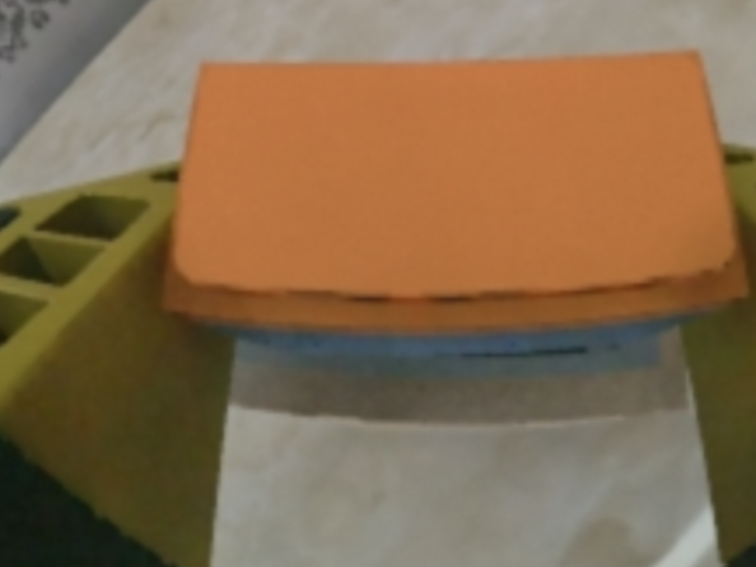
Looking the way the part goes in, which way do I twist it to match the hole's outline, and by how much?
Clockwise, 2°
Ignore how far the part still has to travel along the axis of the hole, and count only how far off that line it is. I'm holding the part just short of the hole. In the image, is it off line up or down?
down
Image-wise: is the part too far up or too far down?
Too far down
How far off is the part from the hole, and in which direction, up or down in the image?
2.4 mm down
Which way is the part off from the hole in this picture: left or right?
right
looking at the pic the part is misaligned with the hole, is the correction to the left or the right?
to the left
